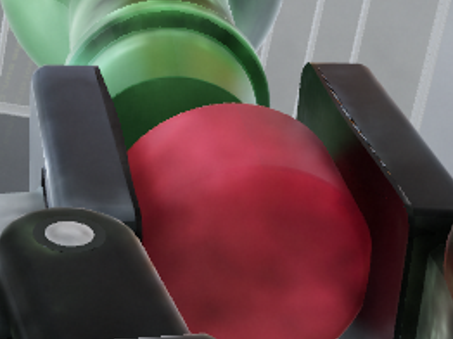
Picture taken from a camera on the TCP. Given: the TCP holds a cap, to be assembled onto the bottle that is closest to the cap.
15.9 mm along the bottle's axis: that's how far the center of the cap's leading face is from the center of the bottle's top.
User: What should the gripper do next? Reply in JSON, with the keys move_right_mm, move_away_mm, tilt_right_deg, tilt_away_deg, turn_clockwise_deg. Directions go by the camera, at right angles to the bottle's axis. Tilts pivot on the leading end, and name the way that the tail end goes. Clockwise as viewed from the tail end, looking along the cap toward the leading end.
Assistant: {"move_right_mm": -4.0, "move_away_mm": 1.3, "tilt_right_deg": -5, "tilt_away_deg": -9, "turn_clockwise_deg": 0}
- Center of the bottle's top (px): (172, 166)
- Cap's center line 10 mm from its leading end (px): (241, 261)
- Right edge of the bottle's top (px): (268, 149)
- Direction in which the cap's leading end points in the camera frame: [-0.02, -0.44, 0.90]
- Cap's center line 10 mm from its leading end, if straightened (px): (228, 248)
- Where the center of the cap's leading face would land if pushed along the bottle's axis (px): (206, 149)
